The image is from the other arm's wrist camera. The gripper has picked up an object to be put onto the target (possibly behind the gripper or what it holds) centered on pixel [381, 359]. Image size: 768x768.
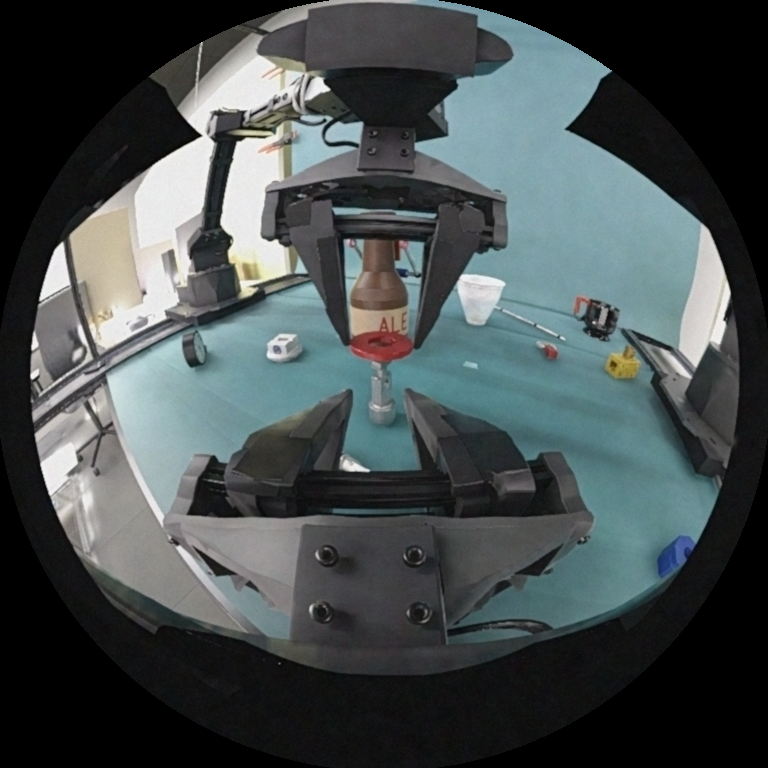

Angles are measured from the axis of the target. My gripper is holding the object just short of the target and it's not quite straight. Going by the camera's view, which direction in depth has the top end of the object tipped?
Away from the camera
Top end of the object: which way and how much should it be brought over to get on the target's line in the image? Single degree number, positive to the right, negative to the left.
-2°
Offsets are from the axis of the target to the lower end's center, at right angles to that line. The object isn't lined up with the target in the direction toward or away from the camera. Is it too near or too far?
Too near
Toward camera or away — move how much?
5.9 mm away from the camera.
